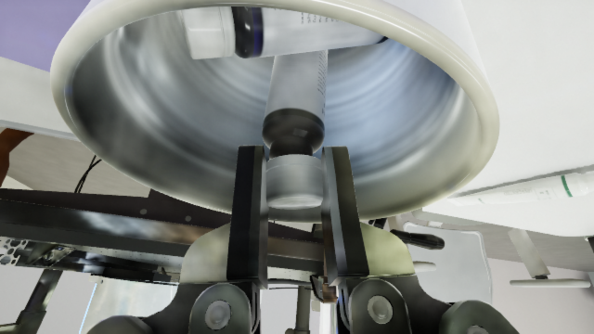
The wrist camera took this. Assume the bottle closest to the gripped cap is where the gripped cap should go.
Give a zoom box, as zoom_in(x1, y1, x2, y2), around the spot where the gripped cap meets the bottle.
zoom_in(250, 120, 350, 220)
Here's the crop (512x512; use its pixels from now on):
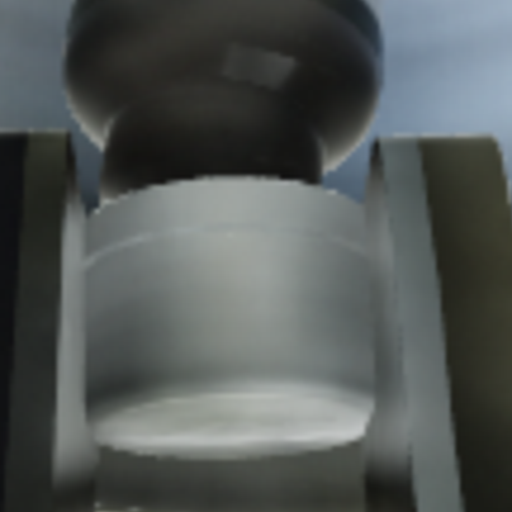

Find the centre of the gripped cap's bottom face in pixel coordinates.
(227, 237)

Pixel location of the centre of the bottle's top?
(208, 204)

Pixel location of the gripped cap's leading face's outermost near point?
(237, 174)

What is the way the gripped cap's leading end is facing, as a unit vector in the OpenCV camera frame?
[-0.03, -0.93, 0.36]

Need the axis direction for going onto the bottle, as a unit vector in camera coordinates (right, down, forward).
[0.08, -0.89, 0.45]

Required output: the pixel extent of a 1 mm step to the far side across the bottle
6.5

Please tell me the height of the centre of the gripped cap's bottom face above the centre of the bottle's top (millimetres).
3.5

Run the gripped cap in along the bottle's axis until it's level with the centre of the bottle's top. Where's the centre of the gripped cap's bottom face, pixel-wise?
(231, 193)

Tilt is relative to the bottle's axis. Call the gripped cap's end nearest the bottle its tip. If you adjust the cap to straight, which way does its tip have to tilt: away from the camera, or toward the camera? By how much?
Away from the camera, 5 degrees

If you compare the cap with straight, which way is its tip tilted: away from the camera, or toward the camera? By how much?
Toward the camera, 5 degrees

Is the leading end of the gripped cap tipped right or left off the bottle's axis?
left

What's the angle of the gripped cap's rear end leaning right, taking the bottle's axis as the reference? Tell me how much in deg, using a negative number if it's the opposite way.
7

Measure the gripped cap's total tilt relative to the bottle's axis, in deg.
8
